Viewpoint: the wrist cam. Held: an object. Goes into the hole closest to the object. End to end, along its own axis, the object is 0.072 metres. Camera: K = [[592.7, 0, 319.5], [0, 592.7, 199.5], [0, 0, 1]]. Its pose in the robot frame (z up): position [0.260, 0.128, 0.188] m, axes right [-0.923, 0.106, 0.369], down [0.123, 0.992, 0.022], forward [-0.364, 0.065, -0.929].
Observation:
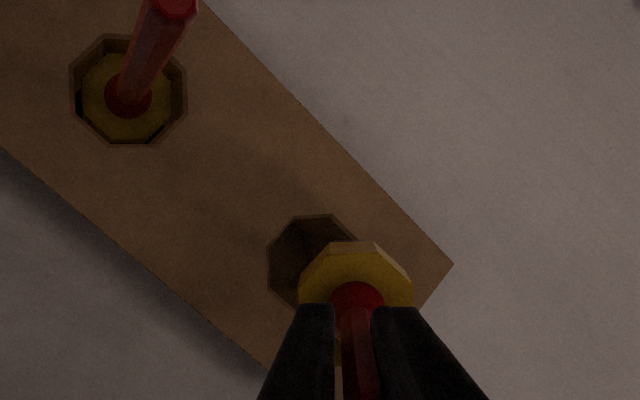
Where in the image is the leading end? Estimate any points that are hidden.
(350, 273)
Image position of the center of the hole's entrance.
(314, 264)
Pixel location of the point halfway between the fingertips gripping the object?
(362, 293)
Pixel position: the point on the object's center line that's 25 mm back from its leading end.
(354, 303)
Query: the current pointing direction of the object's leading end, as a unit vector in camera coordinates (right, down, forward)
[0.02, -0.10, 1.00]
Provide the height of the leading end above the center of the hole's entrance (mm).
18.6 mm
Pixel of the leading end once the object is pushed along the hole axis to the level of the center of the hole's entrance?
(320, 264)
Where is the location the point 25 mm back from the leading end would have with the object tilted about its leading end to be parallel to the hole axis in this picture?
(404, 291)
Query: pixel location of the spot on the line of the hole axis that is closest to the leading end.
(343, 274)
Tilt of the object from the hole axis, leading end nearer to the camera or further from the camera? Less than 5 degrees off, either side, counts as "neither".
Further
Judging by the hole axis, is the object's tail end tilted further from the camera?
No
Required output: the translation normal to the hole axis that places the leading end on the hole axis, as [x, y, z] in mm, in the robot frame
[1.7, -0.2, 0.0]
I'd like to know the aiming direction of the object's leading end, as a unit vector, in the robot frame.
[-0.39, -0.03, -0.92]
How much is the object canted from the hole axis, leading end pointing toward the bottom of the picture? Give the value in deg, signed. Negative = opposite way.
-11.6
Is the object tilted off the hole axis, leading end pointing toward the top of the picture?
Yes
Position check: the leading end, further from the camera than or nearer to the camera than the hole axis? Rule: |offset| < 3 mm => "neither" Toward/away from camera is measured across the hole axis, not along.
neither
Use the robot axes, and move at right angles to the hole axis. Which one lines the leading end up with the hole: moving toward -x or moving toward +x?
+x
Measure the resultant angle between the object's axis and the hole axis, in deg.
23.1 degrees
